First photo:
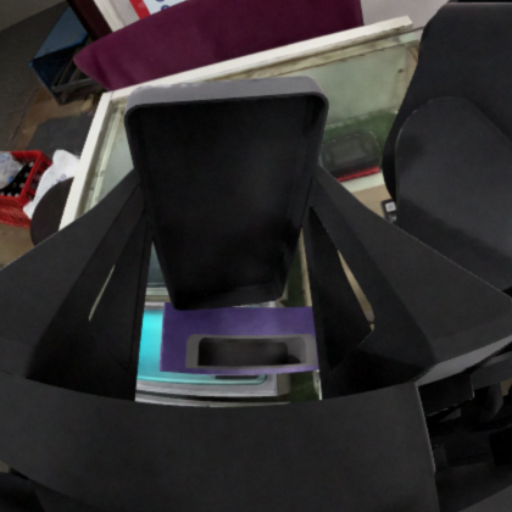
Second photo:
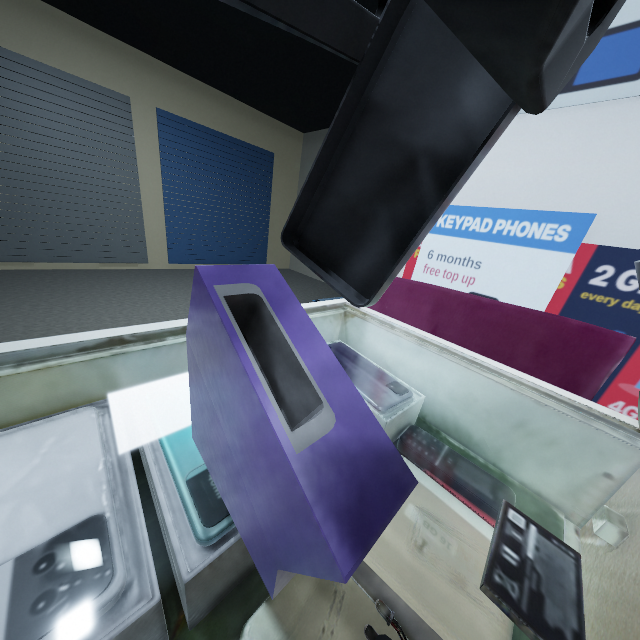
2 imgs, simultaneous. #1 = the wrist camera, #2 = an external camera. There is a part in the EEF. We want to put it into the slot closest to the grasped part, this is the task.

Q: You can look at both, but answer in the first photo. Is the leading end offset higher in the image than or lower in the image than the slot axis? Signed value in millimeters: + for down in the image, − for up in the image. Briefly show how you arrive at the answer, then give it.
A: Leading end at (226, 298), slot at (253, 352)
Gap along the axis ≈ 17.9 mm
Pushed straight in, it lands at (220, 305)
Its miss has a component of 47.4 px up in the image
Scale that way ≈ 1.9 px/mm
Offset = 47.4 / 1.9 = 24.9 mm
Answer: -24.9
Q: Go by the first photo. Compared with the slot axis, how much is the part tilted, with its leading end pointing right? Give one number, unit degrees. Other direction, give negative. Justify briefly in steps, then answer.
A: Leading end at (226, 298)
50 mm back along its center line: (226, 241)
If it were straight, that would be at (253, 269)
The difference has a component of 25.1 px left
At about 2.93 px/mm, that's 25.1 / 2.93 = 8.6 mm
Its tail end leans asin(8.6 / 50) = 10° that way, so its leading end points right
Answer: 10
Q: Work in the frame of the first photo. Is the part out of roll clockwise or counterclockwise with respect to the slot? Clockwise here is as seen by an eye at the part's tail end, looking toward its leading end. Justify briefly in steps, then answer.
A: Across its leading end, its midline runs from (176, 302) to (275, 292)
Matched to the slot, that would run from (177, 297) to (276, 296)
So it's rolled about 6° counterclockwise
Answer: counterclockwise
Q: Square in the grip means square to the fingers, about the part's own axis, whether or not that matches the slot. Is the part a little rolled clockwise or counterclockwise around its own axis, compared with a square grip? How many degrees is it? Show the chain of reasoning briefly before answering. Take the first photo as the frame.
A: Across its leading end, its midline runs from (176, 302) to (275, 292)
Square in the fingers, that would run from (177, 297) to (276, 296)
So it's rolled about 6° counterclockwise
Answer: 6° counterclockwise
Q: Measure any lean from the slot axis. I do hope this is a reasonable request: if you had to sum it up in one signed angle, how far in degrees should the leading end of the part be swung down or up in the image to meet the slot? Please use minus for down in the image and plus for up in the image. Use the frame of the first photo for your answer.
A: +13°
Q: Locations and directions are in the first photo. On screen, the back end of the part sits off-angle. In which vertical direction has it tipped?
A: Up
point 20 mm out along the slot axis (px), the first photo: (265, 349)
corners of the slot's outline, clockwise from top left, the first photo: (198, 337), (305, 336), (306, 363), (197, 365)
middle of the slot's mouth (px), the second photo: (272, 349)
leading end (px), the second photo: (321, 274)
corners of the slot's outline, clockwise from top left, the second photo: (222, 296), (258, 292), (327, 410), (291, 432)
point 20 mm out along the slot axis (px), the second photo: (293, 312)
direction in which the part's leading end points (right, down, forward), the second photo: [-0.49, 0.76, 0.42]
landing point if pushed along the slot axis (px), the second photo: (303, 304)
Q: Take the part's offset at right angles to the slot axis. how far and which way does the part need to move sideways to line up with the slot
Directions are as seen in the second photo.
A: 1.6 mm left
